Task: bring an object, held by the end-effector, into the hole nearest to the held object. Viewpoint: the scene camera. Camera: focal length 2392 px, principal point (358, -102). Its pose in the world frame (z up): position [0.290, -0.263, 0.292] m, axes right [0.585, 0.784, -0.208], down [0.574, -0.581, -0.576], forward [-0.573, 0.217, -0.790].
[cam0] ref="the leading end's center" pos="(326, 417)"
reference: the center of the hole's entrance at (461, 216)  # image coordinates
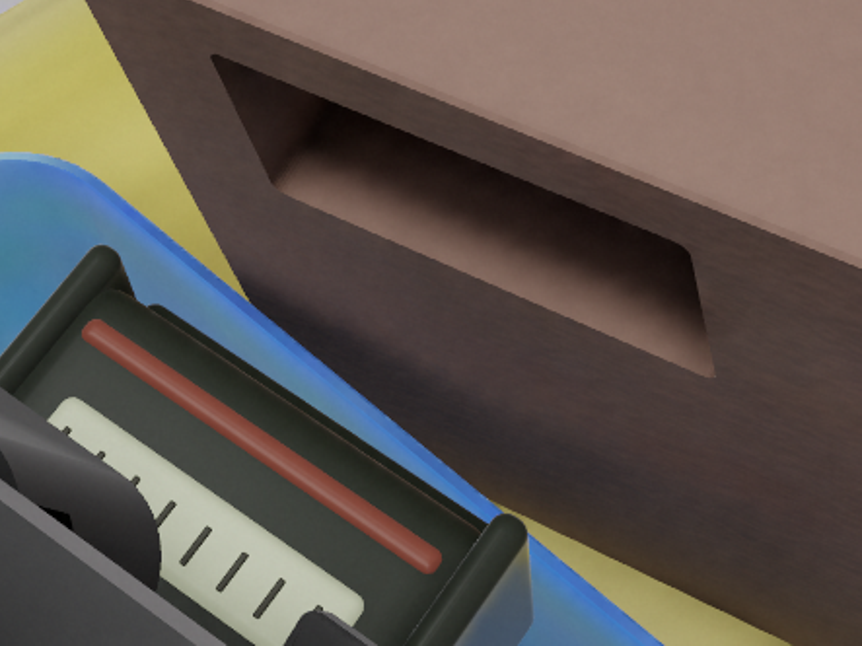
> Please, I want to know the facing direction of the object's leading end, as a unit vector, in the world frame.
[-0.29, 0.96, -0.05]
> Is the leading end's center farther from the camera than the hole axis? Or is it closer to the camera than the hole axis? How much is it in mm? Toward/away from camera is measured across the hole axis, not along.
1.9 mm farther
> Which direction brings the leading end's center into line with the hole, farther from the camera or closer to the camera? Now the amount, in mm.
1.9 mm closer
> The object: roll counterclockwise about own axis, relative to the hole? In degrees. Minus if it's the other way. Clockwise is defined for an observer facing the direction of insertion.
-7
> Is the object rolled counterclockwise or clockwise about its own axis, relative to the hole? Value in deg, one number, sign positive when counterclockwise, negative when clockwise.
-7
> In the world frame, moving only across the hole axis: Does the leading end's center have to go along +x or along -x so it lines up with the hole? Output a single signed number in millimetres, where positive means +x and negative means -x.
1.9
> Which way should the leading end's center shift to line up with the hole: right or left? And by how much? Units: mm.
1.4 mm right
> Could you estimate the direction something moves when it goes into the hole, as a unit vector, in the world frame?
[-0.39, 0.92, 0.00]
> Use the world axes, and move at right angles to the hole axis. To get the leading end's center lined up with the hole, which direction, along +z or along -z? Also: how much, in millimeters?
1.2 mm +z
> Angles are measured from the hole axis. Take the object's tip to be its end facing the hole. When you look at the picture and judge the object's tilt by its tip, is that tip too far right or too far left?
The tip is too far right.
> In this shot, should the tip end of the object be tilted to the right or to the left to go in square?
It should be tilted to the left.
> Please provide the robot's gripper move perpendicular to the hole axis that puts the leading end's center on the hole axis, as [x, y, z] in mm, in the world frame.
[1.9, 0.8, 1.2]
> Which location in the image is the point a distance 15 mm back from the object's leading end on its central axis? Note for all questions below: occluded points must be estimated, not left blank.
(228, 546)
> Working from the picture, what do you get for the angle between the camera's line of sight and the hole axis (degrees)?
70
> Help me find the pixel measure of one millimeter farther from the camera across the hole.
3.5
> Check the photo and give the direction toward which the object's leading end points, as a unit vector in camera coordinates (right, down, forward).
[0.59, -0.70, 0.41]
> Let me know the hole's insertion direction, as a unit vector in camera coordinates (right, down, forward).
[0.50, -0.76, 0.42]
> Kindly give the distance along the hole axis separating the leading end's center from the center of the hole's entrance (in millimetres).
23.4
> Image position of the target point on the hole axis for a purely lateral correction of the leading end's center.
(341, 420)
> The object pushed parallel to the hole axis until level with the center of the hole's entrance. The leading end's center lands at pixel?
(445, 214)
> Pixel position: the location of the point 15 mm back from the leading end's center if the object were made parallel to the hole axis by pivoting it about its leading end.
(243, 557)
